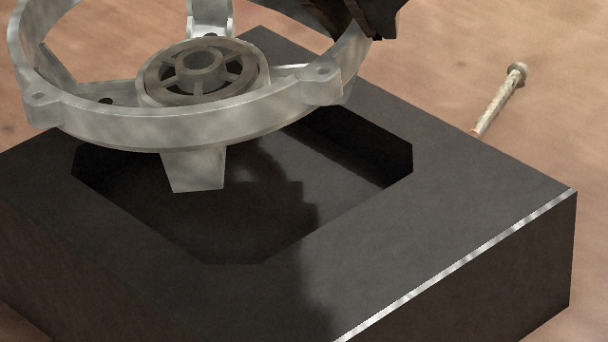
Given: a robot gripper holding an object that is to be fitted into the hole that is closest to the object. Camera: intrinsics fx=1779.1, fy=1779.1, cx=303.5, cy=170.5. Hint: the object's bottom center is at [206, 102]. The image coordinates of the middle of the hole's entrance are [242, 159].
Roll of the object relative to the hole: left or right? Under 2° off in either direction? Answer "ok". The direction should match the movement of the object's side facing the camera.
ok
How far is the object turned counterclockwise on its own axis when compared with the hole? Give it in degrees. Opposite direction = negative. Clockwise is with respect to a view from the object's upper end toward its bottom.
1
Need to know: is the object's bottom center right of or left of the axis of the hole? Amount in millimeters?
Left, 8.1 mm
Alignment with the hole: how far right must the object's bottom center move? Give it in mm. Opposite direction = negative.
8.1
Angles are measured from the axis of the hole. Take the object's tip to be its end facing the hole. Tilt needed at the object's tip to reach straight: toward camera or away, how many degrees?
Toward, 3°
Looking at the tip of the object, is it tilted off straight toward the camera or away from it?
Away
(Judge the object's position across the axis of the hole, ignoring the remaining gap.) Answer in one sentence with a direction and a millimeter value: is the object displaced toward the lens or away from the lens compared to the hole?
It is displaced 10.4 mm away from the lens.
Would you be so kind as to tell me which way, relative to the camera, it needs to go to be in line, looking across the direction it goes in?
Toward the camera
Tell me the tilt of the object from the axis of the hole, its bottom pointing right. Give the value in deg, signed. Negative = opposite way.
5
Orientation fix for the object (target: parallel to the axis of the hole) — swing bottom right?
No
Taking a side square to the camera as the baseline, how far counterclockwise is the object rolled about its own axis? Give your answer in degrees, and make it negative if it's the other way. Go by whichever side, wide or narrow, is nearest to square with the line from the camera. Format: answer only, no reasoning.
36
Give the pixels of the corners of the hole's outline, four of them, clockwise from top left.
[49, 160], [252, 57], [437, 157], [230, 280]
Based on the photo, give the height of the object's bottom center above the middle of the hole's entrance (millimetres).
10.8 mm
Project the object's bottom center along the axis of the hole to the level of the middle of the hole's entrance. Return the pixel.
[208, 137]
